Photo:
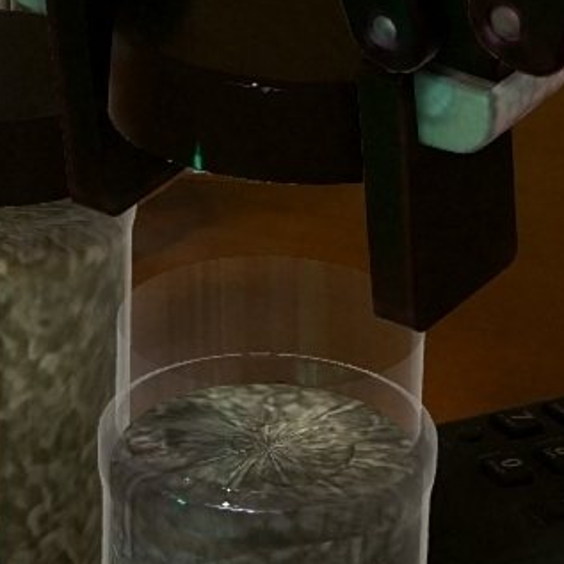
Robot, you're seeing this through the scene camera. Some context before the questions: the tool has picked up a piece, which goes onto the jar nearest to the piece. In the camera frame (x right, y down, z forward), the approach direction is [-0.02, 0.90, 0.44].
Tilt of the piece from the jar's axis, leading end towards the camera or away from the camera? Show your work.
Leading end at [286, 121]
10 mm back along its center line: [291, 45]
If it were straight, that would be at [288, 47]
The difference has a component of 1.6 px away from the camera
At about 3.06 px/mm, that's 1.6 / 3.06 = 0.5 mm
Its tail end leans asin(0.5 / 10) = 3° that way, so its leading end points towards the camera
Answer: towards
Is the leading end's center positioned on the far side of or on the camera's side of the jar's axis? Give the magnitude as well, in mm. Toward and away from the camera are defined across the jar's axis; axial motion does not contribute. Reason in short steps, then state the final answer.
Leading end at [286, 121], jar at [268, 421]
Gap along the axis ≈ 44.0 mm
Pushed straight on, it lands at [277, 433]
Its miss has a component of 11.1 px towards the camera
Scale that way ≈ 3.51 px/mm
Offset = 11.1 / 3.51 = 3.2 mm
Answer: camera's side, 3.2 mm
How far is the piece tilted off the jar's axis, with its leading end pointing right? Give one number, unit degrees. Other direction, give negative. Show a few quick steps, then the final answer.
Leading end at [286, 121]
10 mm back along its center line: [291, 45]
If it were straight, that would be at [288, 47]
The difference has a component of 3.6 px right
At about 8.04 px/mm, that's 3.6 / 8.04 = 0.4 mm
Its tail end leans asin(0.4 / 10) = 2° that way, so its leading end points left
Answer: -2
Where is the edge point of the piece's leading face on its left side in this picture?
[107, 108]
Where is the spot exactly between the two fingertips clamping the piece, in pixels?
[292, 245]
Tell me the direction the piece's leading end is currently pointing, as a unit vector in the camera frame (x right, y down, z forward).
[-0.07, 0.92, 0.39]
